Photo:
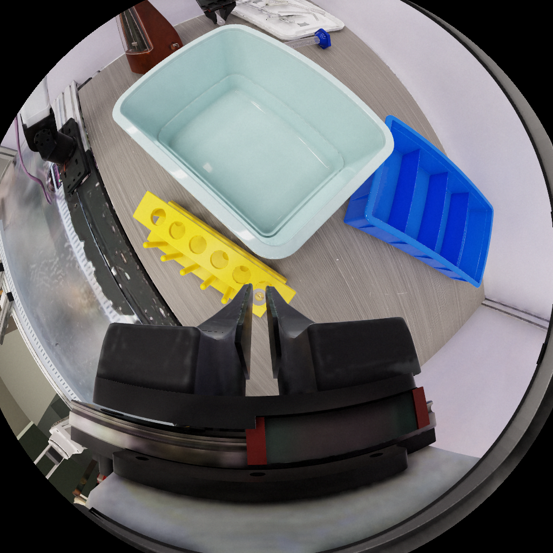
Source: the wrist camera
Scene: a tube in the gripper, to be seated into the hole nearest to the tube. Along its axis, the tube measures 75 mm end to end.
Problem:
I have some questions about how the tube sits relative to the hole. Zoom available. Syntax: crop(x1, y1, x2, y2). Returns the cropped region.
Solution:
crop(220, 240, 320, 340)
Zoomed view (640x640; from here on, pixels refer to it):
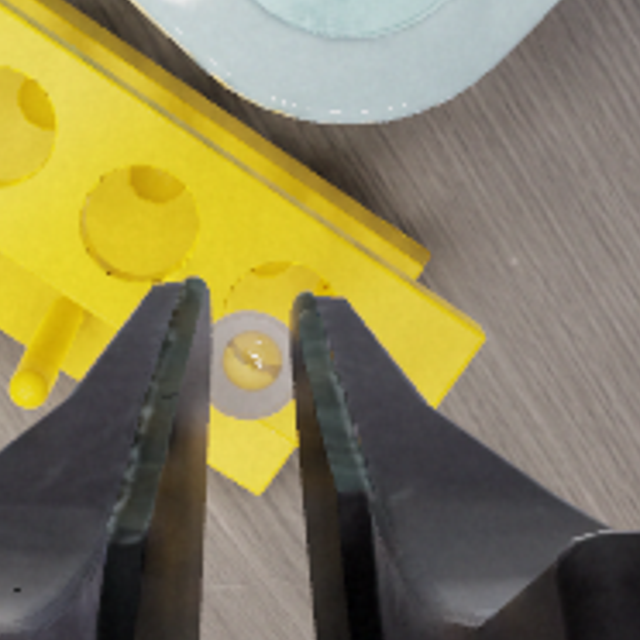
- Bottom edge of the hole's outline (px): (282, 375)
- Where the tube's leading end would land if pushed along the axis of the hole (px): (248, 318)
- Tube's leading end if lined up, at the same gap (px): (290, 362)
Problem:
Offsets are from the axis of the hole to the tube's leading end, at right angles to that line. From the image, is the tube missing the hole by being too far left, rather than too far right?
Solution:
Yes
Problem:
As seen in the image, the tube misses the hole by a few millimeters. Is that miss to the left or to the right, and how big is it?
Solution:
To the left, 6 mm
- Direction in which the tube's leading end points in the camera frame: [-0.07, 0.09, 0.99]
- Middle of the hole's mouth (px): (282, 319)
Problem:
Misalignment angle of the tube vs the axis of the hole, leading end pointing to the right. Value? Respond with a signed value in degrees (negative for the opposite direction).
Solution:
1.4
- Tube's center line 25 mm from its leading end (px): (251, 361)
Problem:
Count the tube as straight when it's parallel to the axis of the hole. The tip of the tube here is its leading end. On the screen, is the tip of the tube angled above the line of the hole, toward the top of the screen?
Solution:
No
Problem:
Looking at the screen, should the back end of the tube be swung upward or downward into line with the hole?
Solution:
downward
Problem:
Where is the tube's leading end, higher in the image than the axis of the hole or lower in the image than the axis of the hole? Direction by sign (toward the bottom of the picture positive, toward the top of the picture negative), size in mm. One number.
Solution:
0
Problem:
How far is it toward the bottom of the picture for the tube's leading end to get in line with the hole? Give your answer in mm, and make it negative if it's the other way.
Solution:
0
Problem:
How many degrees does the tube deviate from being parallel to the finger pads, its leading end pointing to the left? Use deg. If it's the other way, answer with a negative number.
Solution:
0.1
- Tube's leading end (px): (252, 360)
